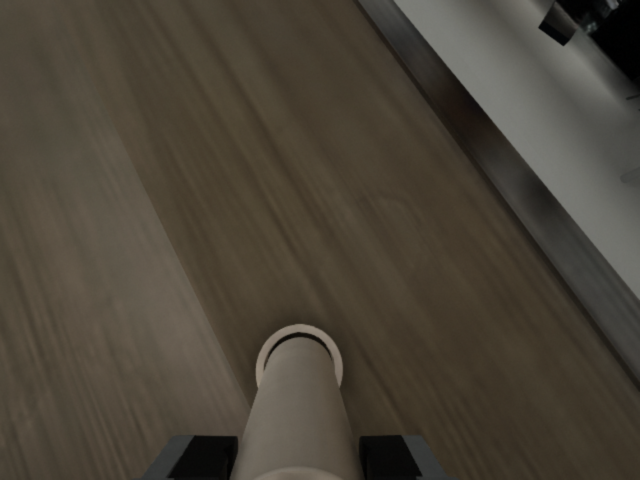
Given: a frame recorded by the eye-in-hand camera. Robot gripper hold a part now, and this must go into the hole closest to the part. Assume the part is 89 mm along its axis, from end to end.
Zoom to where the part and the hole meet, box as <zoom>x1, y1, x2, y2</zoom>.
<zoom>180, 210, 450, 480</zoom>
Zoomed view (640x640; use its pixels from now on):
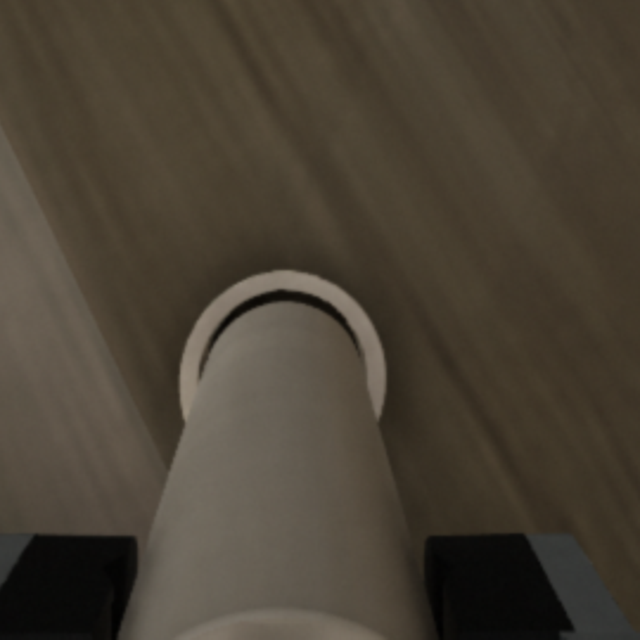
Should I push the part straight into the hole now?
No. Tilt the part's tail end 13° up in the image, pivoting on its leading end. Then slide it straight in.
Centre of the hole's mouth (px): (283, 378)
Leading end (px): (283, 381)
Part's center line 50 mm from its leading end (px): (277, 532)
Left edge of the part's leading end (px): (202, 381)
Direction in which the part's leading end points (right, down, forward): [-0.05, 0.04, 1.00]
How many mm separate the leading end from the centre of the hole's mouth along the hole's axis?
Can't tell exactly when looking along the axis: probably 0 to 13 mm. A look from the side would help.
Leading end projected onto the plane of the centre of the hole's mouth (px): (283, 376)
